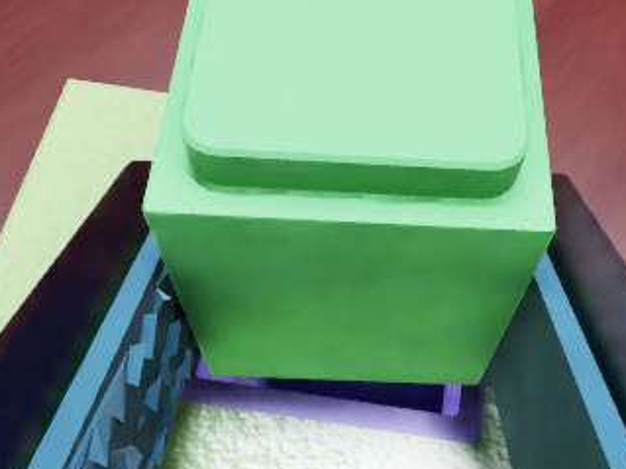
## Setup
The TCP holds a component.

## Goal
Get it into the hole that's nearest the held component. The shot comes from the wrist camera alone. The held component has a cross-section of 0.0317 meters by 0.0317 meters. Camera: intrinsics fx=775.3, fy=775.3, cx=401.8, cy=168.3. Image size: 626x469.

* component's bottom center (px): (352, 258)
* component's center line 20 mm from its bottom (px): (355, 175)
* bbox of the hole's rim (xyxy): [195, 153, 479, 416]
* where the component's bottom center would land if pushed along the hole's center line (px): (351, 269)
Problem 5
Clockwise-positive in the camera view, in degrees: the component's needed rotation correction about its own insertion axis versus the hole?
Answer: 6°
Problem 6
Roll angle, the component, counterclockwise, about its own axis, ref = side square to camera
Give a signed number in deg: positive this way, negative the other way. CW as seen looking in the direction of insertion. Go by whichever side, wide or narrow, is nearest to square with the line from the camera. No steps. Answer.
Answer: -1
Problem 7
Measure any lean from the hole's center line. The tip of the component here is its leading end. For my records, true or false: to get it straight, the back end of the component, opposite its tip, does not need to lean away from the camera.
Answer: True
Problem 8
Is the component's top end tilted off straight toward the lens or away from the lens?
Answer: Away from the lens, 3 degrees.
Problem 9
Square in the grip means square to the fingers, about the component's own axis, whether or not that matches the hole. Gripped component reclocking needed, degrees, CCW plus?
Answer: +2°
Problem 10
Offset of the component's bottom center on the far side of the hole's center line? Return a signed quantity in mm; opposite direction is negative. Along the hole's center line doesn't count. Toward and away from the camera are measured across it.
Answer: 0.6
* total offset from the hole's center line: 0.7 mm
